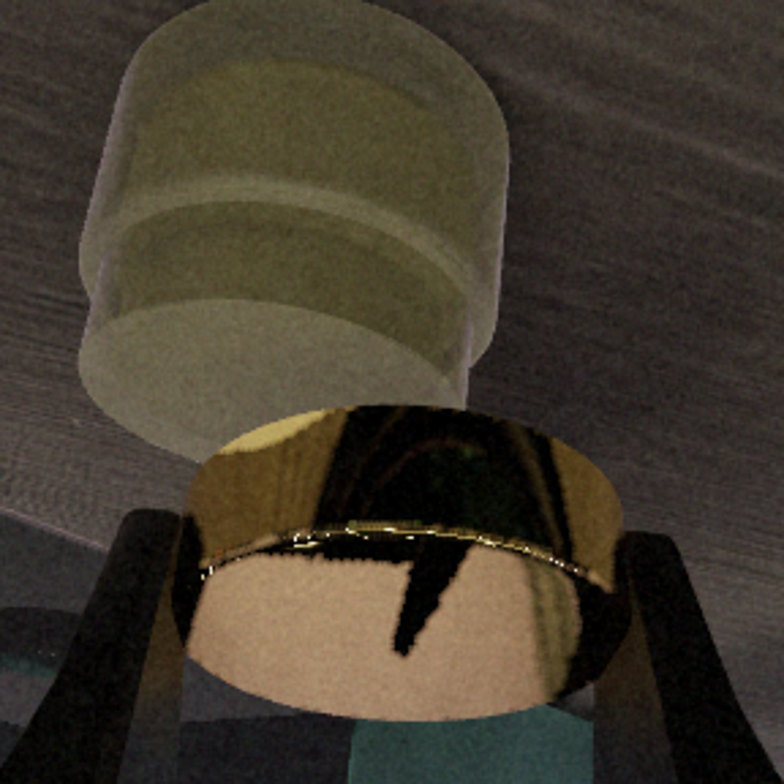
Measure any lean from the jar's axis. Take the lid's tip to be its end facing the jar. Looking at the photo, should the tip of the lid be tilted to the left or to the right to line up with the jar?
To the right.

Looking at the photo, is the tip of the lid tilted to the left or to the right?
To the left.

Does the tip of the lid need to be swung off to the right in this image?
Yes.

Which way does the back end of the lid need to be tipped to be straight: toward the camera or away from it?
The back end needs to be tipped away from the camera.

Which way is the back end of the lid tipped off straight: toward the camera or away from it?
The back end is tipped toward the camera.

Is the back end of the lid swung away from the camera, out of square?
No

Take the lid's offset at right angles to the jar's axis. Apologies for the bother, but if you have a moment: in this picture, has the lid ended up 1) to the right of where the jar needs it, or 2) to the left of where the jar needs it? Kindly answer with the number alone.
1

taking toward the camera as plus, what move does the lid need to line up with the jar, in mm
+7.6 mm

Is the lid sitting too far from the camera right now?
Yes
